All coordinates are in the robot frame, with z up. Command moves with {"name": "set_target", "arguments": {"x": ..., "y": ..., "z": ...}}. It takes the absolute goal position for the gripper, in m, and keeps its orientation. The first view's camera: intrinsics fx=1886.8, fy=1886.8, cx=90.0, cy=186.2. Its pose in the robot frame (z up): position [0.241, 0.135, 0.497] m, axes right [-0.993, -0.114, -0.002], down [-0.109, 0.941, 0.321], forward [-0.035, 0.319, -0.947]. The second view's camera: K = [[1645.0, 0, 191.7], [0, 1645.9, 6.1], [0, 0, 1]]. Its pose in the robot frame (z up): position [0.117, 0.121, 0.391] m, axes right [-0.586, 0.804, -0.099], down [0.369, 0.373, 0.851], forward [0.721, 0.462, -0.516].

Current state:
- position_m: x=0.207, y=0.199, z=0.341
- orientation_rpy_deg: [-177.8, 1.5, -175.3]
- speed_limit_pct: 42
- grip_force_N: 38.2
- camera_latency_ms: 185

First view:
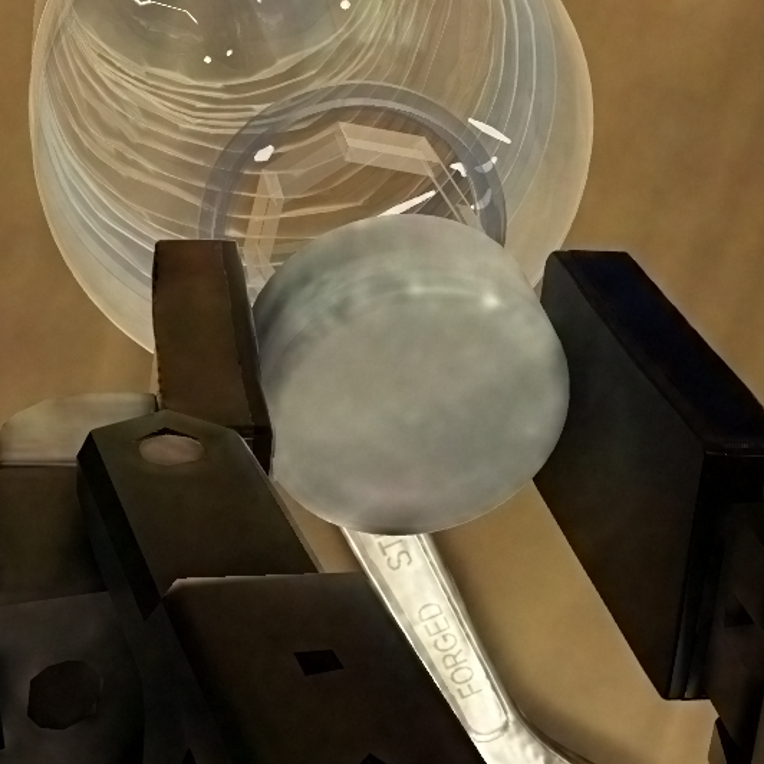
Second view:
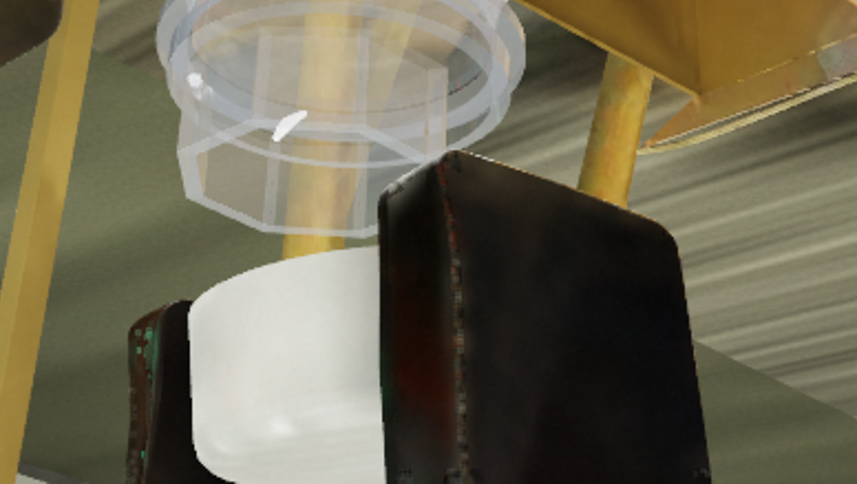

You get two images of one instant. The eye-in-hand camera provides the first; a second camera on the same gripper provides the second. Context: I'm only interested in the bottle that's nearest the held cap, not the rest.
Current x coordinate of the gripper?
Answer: 0.207

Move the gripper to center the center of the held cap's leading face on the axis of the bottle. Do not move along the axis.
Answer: {"name": "set_target", "arguments": {"x": 0.209, "y": 0.195, "z": 0.341}}
